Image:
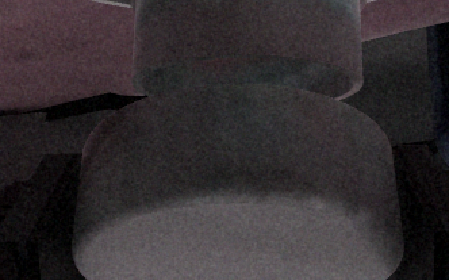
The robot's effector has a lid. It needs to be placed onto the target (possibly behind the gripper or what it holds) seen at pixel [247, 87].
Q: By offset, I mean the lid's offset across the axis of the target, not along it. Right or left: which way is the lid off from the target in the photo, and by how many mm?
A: Left, 1.7 mm
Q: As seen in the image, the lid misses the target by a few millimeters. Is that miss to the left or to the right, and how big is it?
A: To the left, 1.7 mm
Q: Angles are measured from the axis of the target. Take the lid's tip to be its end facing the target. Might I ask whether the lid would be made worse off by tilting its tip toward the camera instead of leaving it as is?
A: No
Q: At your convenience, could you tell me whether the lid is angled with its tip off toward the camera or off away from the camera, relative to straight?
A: Away
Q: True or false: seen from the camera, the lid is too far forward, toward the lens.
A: True
